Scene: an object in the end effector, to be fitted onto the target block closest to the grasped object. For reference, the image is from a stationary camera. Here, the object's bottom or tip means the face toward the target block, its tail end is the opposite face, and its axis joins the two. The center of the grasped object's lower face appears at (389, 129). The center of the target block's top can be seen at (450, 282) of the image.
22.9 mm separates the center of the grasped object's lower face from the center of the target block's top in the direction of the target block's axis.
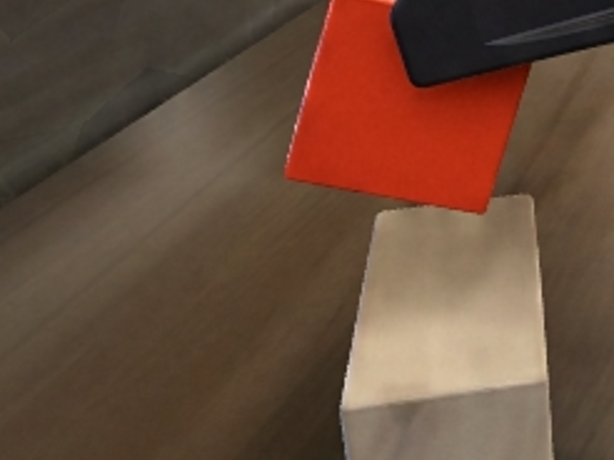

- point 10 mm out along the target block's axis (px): (443, 228)
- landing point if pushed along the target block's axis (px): (406, 250)
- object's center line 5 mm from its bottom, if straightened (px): (386, 101)
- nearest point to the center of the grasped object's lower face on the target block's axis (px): (433, 155)

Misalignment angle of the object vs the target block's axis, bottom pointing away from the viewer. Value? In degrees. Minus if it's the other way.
-1.4

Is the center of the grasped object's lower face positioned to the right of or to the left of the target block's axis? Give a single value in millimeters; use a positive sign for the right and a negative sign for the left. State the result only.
-6.3

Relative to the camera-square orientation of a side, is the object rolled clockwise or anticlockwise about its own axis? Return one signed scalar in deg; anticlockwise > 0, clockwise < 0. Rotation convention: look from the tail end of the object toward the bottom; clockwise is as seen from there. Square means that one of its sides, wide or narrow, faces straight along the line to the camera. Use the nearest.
3.9

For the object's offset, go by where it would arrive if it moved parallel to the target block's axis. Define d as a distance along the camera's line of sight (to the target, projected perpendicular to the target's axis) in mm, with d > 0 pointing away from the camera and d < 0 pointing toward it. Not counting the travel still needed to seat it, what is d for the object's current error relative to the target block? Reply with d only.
14.1

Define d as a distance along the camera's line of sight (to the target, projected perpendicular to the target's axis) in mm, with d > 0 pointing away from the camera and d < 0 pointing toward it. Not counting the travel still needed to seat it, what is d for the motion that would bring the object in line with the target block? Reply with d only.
-14.1

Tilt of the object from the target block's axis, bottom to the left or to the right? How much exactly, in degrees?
left, 20.8°

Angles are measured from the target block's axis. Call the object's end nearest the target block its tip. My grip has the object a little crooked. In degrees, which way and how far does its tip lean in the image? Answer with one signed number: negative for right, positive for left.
20.8°
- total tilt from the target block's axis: 20.9°
